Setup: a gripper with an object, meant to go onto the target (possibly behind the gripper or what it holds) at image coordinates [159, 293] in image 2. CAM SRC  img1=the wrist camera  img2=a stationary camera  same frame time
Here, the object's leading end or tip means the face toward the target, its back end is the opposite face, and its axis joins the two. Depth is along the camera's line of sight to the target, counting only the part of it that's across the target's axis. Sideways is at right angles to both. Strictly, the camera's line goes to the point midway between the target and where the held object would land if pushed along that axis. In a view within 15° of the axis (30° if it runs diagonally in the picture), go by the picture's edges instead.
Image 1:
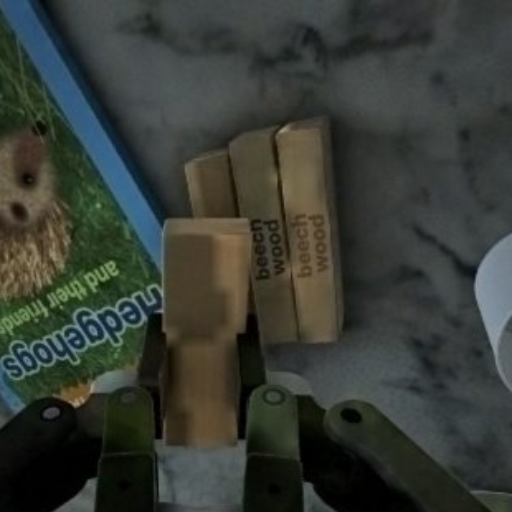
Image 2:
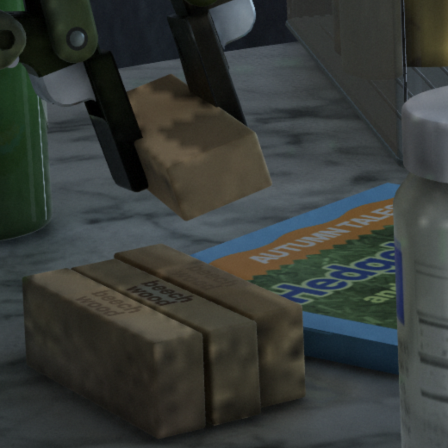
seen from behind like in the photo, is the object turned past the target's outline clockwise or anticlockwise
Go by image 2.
clockwise

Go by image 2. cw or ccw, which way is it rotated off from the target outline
cw

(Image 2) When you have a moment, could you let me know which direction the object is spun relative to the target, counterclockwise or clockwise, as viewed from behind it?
Clockwise

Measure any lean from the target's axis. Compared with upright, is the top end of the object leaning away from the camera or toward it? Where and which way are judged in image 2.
toward

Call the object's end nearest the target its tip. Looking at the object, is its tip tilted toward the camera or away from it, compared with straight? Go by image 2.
away

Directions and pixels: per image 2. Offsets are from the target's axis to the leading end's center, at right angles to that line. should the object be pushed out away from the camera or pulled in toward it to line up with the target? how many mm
pulled in toward the camera, 24 mm

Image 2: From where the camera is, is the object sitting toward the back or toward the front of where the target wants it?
back

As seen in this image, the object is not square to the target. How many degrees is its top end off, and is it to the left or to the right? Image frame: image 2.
14.4 degrees, to the left

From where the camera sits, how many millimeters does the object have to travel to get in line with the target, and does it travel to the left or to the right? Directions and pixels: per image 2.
9 mm, to the left

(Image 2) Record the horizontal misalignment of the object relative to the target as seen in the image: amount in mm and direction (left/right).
9 mm right

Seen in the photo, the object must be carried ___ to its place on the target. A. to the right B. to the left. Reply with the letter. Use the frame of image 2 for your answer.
B
